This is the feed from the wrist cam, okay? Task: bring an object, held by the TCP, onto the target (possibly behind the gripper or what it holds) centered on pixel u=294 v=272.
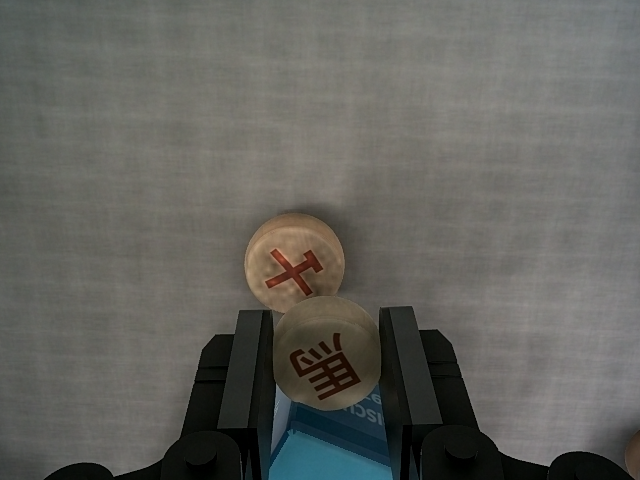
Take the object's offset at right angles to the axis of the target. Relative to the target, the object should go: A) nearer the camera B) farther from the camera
A
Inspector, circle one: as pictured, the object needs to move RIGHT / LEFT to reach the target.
Left
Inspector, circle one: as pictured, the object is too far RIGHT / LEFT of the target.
Right
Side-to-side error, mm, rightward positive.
8 mm
